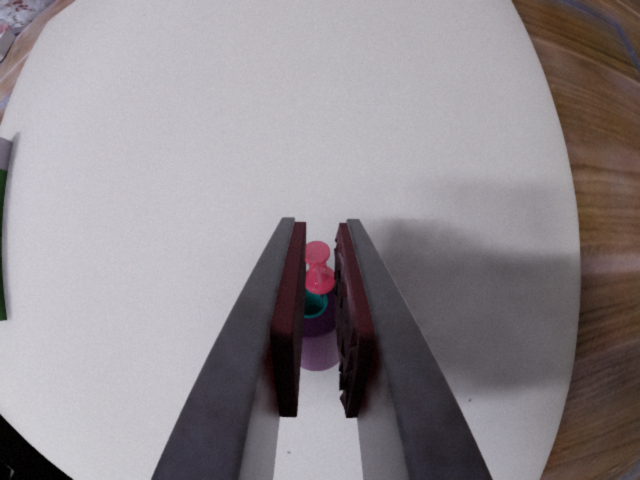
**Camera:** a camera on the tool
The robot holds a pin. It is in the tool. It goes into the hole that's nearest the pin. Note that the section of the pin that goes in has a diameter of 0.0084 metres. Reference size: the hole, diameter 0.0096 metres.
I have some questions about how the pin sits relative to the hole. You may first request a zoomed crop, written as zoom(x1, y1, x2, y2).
zoom(250, 230, 370, 350)
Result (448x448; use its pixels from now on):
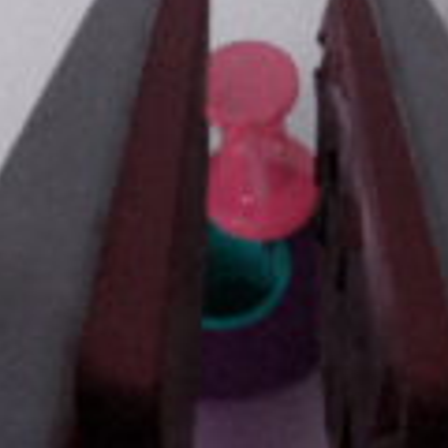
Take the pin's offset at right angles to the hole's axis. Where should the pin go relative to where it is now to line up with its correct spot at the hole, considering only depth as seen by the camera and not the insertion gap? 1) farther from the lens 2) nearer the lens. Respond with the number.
1
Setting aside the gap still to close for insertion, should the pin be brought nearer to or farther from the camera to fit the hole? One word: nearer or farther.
farther
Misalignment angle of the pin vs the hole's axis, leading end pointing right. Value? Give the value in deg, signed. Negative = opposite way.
1.2
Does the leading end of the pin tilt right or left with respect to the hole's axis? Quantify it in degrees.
1.2° right
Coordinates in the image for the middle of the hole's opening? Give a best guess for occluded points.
[221, 268]
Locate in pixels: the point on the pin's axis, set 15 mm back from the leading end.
[256, 155]
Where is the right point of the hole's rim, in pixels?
[278, 261]
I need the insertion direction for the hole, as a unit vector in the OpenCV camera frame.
[0.06, 0.68, 0.73]
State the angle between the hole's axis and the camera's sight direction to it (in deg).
30.7
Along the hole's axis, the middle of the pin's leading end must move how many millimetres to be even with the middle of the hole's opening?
1.3 mm
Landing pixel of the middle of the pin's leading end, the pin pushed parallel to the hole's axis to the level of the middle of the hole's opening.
[271, 270]
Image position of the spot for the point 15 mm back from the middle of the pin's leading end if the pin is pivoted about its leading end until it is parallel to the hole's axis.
[260, 155]
